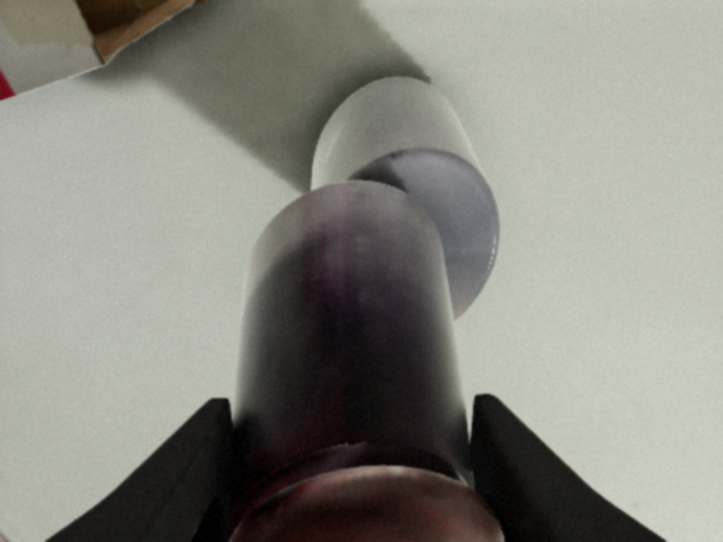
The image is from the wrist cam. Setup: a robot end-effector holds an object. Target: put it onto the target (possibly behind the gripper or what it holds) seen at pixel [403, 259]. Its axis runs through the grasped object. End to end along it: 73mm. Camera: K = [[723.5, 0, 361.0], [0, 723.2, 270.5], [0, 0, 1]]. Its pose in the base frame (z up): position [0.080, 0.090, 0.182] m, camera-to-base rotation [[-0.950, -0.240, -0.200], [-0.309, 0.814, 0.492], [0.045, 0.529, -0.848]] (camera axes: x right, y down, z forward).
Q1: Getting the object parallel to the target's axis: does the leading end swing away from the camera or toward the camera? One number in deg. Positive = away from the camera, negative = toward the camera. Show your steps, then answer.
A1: If it were straight, the object would be seen about 33° from end-on
It's seen about 38° from end-on
Its tail end leans 38 - 33 = 5° away from the camera, so its leading end points toward the camera
Answer: +5

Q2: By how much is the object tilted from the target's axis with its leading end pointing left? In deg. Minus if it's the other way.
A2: -1

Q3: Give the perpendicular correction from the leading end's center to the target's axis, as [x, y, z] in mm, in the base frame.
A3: [-11.3, -6.9, 0.0]

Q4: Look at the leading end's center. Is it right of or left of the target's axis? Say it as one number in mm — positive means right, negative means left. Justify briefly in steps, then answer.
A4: Leading end at (342, 283), target at (403, 259)
Gap along the axis ≈ 4.1 mm
Pushed straight on, it lands at (342, 273)
Its miss has a component of 62.8 px left
Scale that way ≈ 4.78 px/mm
Offset = 62.8 / 4.78 = 13.1 mm
Answer: -13.1

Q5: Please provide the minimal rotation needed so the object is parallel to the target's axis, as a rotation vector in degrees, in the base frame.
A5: [5, 1, 0]

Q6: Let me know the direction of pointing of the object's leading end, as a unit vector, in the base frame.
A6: [0.02, -0.08, -1.00]

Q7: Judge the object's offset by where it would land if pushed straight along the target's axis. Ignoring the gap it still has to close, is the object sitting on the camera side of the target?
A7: No

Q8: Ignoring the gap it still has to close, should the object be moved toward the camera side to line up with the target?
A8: Yes

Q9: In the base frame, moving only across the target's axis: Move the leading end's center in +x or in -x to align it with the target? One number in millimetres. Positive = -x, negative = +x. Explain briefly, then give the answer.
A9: Move right ≈ 13.1 mm, along [-0.91, -0.40, 0.00]
Move away from the camera ≈ -1.7 mm, along [-0.40, 0.91, 0.00]
x: 13.1 × -0.91 + -1.7 × -0.4 = -11.2 mm
Answer: +11.2
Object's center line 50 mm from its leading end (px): (348, 488)
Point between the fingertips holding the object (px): (352, 426)
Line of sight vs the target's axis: 32°
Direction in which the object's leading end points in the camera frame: [-0.04, -0.60, 0.80]
